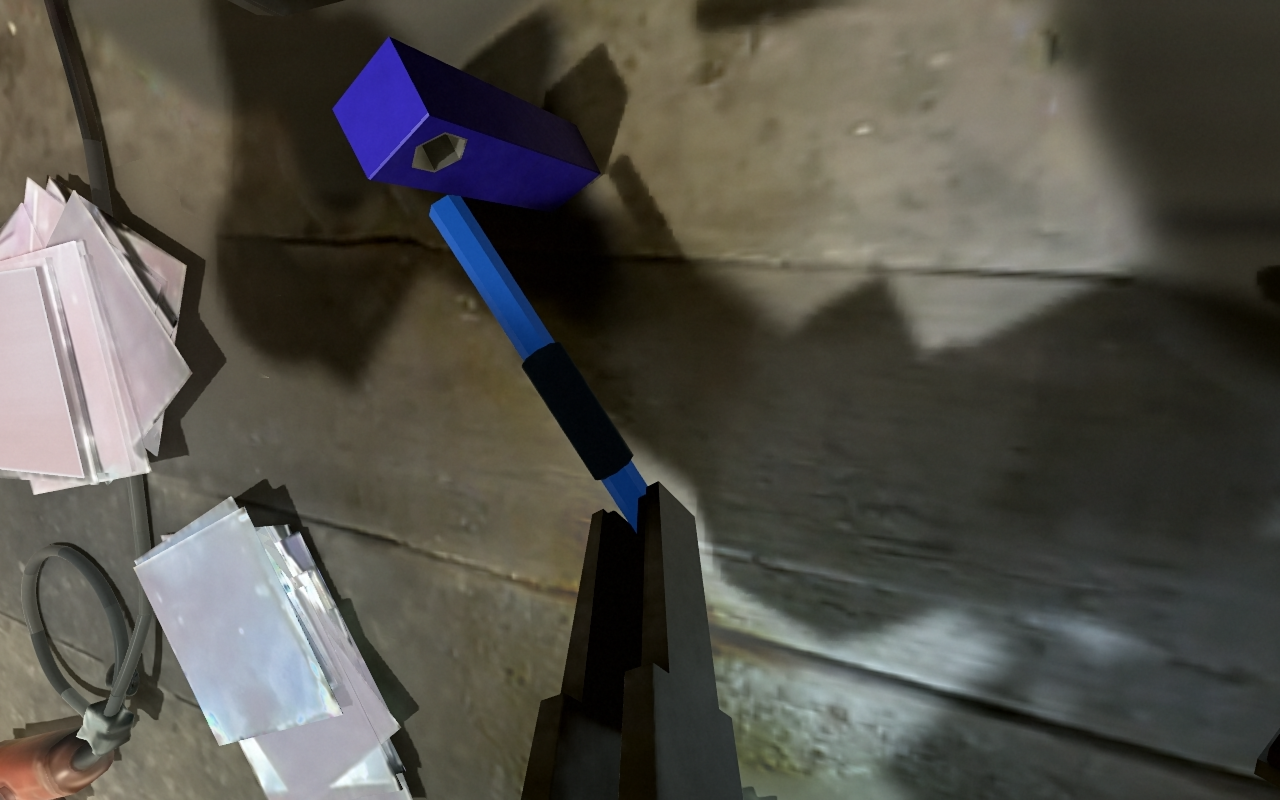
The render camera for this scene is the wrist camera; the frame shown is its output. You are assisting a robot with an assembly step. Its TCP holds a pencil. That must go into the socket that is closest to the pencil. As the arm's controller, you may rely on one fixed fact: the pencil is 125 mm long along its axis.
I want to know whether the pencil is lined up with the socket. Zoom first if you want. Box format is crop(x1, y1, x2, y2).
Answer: crop(350, 90, 600, 340)
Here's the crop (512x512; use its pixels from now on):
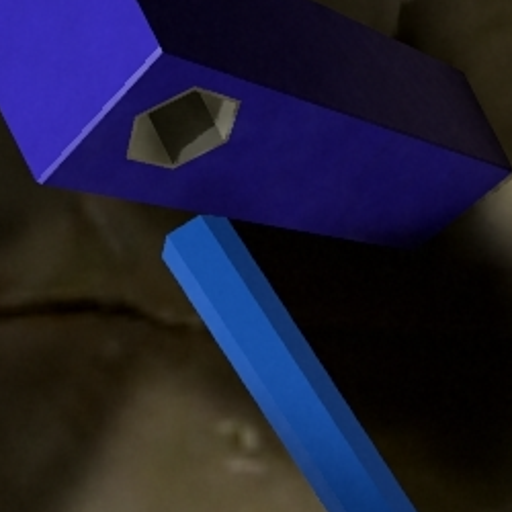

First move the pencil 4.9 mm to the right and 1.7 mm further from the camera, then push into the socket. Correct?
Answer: No. Tilt the pencil's tail end 6° to the left, pivoting on its leading end. Then make that move, and push it straight in.
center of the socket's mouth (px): (183, 129)
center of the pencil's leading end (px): (194, 236)
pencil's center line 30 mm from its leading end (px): (326, 440)
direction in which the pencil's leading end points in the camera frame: [-0.54, -0.84, -0.04]
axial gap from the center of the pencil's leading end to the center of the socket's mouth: 13.9 mm
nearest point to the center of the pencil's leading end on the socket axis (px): (233, 227)
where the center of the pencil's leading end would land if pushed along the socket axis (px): (143, 137)
